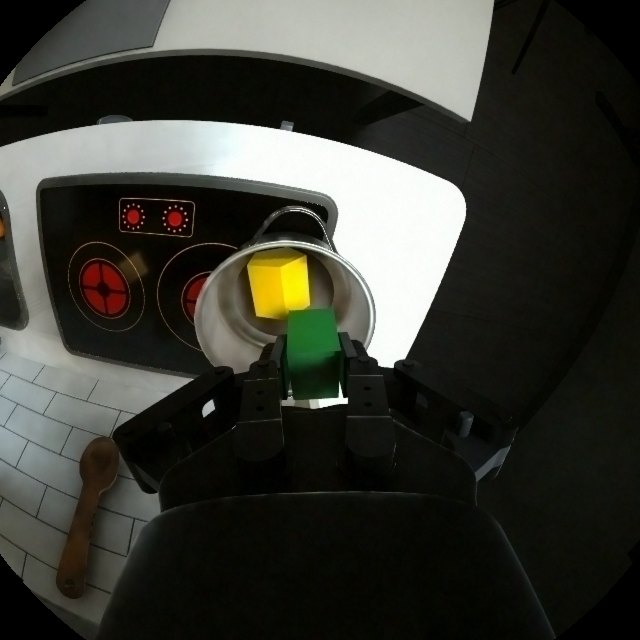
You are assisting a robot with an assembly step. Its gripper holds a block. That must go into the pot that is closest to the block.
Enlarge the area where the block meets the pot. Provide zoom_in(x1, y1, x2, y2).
zoom_in(100, 90, 480, 470)
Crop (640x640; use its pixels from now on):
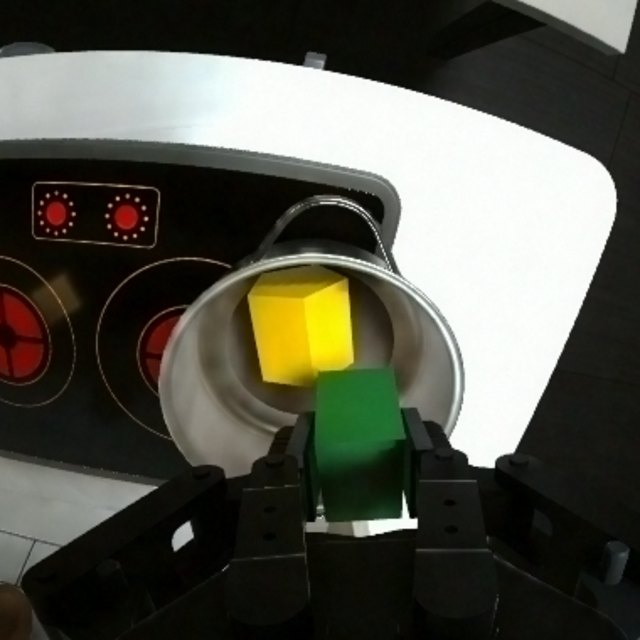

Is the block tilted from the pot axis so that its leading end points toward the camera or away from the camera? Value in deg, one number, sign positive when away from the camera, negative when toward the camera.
-4

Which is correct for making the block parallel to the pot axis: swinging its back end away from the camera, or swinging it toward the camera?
toward

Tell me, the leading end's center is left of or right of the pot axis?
right

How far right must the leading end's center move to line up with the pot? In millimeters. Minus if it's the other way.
-17

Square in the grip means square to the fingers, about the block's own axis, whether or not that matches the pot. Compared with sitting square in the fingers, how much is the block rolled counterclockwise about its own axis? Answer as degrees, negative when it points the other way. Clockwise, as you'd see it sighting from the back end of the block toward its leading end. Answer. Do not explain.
0

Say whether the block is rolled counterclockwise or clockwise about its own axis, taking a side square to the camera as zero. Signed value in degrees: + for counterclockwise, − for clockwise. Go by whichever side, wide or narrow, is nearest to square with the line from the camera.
0

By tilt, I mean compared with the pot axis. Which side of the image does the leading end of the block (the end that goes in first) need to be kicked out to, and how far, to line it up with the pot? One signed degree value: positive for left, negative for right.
4°

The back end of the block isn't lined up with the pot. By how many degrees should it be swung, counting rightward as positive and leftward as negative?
+4°

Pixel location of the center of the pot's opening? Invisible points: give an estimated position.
(312, 407)

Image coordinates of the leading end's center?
(357, 410)

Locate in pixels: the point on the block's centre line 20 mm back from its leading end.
(359, 447)

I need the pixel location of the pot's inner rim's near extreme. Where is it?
(294, 262)

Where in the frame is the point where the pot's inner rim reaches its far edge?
(328, 507)

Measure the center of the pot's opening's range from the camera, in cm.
17.9 cm

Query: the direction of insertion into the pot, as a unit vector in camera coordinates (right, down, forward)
[-0.13, -0.54, 0.84]

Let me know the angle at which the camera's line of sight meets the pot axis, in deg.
35

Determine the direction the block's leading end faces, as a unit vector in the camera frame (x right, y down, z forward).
[-0.06, -0.59, 0.80]

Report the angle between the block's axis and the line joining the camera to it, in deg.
39

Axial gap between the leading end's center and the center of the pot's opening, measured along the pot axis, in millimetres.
7 mm

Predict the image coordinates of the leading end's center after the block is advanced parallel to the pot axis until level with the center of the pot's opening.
(355, 400)

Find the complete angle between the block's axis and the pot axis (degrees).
5
